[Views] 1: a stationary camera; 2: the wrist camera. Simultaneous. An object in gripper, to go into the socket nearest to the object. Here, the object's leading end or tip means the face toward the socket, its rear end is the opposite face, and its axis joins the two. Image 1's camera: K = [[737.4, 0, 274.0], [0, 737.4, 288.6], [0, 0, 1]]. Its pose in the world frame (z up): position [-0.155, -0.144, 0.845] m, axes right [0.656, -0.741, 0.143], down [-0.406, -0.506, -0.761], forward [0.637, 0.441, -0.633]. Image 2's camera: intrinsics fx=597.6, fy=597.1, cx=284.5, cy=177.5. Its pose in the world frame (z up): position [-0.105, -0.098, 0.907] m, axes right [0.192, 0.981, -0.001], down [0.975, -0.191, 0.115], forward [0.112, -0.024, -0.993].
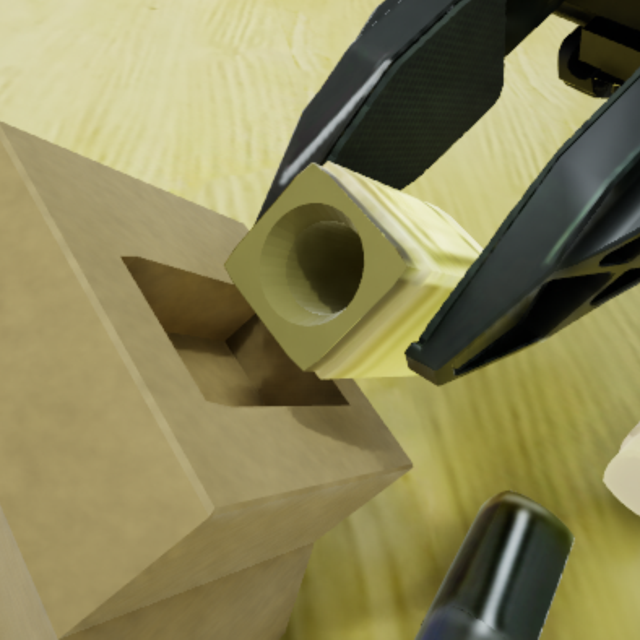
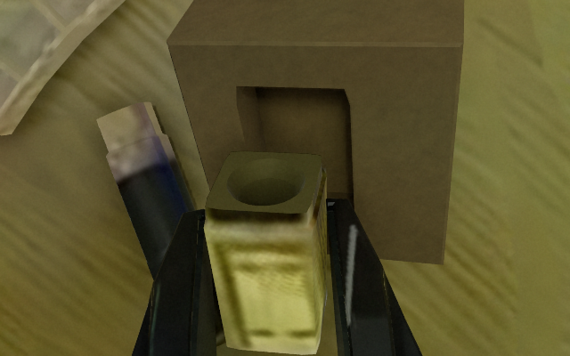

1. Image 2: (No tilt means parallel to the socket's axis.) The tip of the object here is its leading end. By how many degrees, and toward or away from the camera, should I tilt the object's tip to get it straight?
7.6 degrees, toward the camera.

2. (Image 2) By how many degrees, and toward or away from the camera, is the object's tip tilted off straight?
7.6 degrees, away from the camera.

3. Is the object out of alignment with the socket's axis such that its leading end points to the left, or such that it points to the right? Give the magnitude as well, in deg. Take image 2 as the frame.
1.6° left

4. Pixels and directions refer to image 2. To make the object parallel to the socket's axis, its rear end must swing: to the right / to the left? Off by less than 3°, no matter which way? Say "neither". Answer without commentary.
neither

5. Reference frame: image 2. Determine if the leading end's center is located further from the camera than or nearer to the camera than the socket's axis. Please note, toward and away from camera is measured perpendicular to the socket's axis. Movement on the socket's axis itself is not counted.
Further

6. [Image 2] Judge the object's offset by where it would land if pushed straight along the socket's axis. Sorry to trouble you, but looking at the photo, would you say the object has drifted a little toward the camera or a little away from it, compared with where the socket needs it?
away

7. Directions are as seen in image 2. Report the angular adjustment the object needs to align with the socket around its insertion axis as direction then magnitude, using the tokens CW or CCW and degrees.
CCW 2.2

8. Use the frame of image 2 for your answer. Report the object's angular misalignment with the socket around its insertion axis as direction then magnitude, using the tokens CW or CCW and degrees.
CW 2.2
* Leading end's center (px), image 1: [334, 326]
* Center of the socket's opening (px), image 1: [248, 338]
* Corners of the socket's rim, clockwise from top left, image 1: [116, 250], [273, 294], [351, 406], [209, 406]
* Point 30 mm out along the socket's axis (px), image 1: [404, 199]
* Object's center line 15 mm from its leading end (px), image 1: [400, 256]
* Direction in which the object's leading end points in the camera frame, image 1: [-0.61, 0.70, 0.36]
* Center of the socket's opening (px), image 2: [300, 164]
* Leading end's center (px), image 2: [282, 222]
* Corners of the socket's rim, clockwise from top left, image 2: [232, 86], [348, 88], [357, 231], [262, 223]
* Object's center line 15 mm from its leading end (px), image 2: [270, 269]
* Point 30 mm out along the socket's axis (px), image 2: [269, 268]
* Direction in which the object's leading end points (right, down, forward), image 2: [0.16, -0.60, 0.79]
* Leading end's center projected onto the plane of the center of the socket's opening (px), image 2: [290, 196]
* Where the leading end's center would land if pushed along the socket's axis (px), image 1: [294, 361]

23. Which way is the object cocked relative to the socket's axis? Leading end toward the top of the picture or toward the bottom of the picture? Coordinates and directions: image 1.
Down
